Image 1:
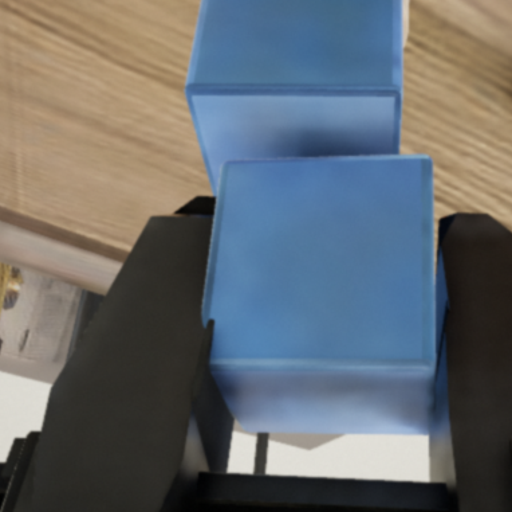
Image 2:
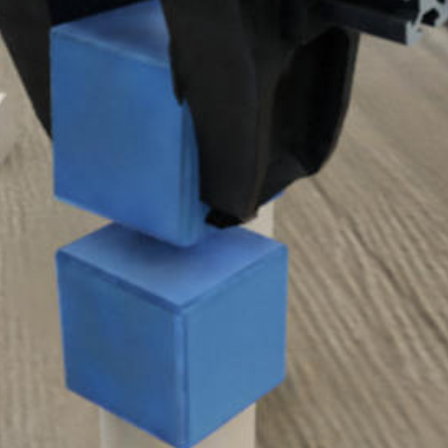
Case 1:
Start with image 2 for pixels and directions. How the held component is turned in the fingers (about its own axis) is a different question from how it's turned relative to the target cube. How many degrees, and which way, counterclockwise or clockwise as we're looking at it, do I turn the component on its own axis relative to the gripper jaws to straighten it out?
6 degrees clockwise
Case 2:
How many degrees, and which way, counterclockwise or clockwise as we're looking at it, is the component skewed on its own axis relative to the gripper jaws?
6 degrees counterclockwise
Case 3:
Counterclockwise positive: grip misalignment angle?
+6°
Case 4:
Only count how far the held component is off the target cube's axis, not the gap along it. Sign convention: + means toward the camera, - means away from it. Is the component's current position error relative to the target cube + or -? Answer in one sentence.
The error is -.
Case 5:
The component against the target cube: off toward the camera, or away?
away
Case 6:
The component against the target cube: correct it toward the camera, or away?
toward the camera
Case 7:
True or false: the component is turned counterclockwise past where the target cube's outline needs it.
True
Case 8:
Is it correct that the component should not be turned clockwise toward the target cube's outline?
No
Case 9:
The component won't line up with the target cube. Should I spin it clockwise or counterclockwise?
Spin it 5° clockwise.
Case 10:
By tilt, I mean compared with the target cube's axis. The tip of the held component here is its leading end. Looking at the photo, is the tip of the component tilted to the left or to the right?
To the left.
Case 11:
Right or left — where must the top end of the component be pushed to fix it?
It must be pushed to the left.
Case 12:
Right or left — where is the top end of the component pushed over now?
It is pushed over to the right.
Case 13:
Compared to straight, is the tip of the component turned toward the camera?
Yes
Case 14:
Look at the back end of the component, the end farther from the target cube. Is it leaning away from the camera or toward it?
Away
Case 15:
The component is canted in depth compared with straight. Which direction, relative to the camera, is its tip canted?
Toward the camera
